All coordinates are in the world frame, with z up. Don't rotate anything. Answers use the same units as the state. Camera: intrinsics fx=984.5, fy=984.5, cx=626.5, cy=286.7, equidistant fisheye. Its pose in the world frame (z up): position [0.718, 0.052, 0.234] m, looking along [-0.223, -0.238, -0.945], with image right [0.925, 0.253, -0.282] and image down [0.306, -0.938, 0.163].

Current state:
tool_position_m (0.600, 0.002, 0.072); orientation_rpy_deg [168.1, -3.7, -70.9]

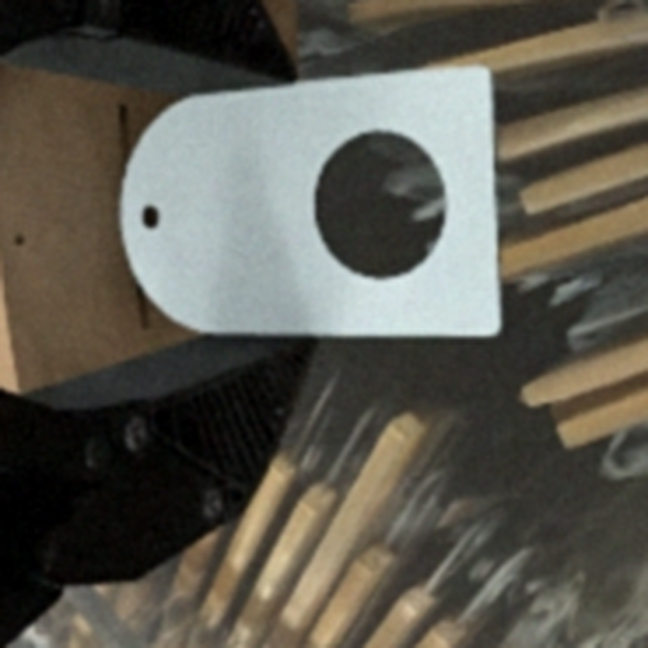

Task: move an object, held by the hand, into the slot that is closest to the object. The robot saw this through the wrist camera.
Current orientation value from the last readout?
[168.1, -3.7, -70.9]

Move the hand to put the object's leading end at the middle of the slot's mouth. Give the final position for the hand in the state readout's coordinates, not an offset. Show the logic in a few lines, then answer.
Now at (0.600, 0.002, 0.072)
Move by (-0.001, -0.001, -0.005)
x: 0.600 - 0.001 = 0.599
y: 0.002 - 0.001 = 0.001
z: 0.072 - 0.005 = 0.067
Answer: (0.599, 0.001, 0.067)
